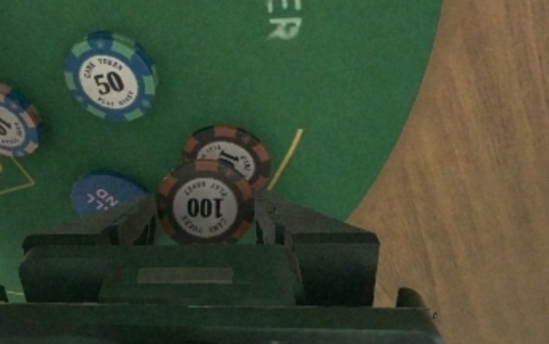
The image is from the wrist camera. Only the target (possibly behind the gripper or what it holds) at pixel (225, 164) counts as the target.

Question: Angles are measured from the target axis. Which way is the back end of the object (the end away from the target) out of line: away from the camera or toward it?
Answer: Toward it
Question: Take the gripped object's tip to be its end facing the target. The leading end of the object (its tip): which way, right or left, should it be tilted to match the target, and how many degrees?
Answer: Right, 5°
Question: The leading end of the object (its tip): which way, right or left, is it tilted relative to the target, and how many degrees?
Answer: Left, 5°
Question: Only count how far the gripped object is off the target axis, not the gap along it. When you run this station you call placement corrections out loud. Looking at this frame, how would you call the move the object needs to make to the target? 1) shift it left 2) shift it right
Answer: 2
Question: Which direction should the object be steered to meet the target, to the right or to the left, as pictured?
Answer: It should be steered to the right.
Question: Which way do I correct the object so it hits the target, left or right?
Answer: right
